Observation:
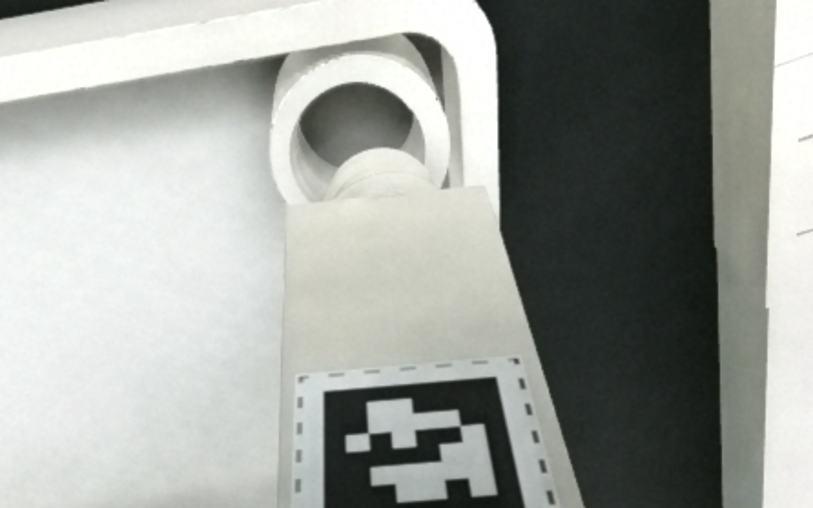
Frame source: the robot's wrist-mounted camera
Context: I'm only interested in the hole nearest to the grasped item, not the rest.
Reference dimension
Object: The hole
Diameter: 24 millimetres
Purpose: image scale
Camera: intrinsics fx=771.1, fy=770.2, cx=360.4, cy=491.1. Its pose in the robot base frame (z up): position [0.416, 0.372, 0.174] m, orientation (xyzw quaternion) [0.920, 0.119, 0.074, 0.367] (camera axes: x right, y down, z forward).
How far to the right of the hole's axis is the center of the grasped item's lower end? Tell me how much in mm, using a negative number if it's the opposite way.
3.0
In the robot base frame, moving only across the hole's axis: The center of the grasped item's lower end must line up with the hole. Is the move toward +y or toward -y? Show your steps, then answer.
Move to the right ≈ -3.0 mm, along [0.91, 0.41, 0.00]
Move further from the camera ≈ -7.5 mm, along [0.41, -0.91, 0.00]
y: -3.0 × 0.41 + -7.5 × -0.91 = 5.6 mm
Final answer: +y
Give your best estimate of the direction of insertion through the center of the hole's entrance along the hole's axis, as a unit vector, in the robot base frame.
[0.00, 0.00, -1.00]
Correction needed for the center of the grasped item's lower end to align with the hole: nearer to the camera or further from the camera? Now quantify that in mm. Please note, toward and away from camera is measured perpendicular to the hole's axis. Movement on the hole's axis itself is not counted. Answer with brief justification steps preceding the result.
Leading end at (380, 199), hole at (357, 155)
Gap along the axis ≈ 2.5 mm
Pushed straight in, it lands at (379, 193)
Its miss has a component of 41.1 px further from the camera
Scale that way ≈ 5.44 px/mm
Offset = 41.1 / 5.44 = 7.6 mm
Final answer: 7.6 mm nearer
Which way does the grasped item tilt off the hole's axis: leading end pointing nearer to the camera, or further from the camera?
nearer
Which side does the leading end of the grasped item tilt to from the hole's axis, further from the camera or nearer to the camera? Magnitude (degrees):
6° nearer
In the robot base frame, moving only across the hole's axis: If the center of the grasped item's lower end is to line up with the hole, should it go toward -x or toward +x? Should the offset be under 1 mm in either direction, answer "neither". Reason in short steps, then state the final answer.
Move to the right ≈ -3.0 mm, along [0.91, 0.41, 0.00]
Move further from the camera ≈ -7.5 mm, along [0.41, -0.91, 0.00]
x: -3.0 × 0.91 + -7.5 × 0.41 = -5.8 mm
Final answer: -x
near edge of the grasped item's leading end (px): (373, 145)
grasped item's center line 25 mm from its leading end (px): (390, 277)
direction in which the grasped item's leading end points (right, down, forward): [-0.05, -0.76, 0.65]
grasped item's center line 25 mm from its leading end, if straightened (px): (390, 263)
